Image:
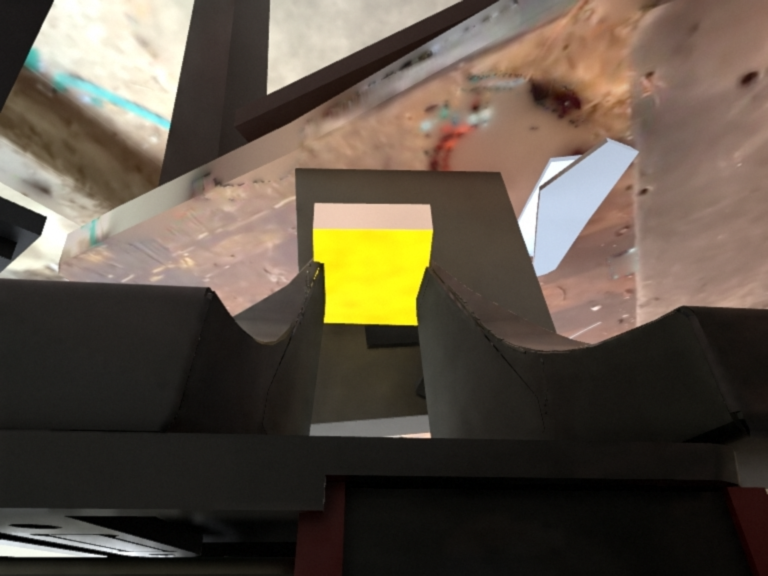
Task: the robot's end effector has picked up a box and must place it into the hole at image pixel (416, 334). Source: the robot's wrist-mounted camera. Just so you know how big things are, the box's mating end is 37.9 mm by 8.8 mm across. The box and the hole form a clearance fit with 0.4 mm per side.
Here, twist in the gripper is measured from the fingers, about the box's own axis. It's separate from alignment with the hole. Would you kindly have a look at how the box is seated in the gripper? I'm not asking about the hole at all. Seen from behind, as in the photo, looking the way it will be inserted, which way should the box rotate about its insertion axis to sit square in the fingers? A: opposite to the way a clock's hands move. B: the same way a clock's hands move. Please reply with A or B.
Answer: B

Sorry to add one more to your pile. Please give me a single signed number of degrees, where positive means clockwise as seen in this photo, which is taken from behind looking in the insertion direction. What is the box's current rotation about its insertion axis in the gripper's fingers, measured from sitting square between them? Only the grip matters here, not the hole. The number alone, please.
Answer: -2

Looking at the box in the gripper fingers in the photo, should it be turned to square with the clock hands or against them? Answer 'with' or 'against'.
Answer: with

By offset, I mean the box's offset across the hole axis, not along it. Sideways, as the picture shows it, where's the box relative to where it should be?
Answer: Too far left

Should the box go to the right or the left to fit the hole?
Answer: It should go to the right.

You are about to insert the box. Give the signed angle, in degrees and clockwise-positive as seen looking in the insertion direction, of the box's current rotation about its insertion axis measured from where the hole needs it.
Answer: +5°

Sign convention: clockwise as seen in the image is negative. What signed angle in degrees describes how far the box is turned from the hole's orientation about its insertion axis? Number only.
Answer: -5
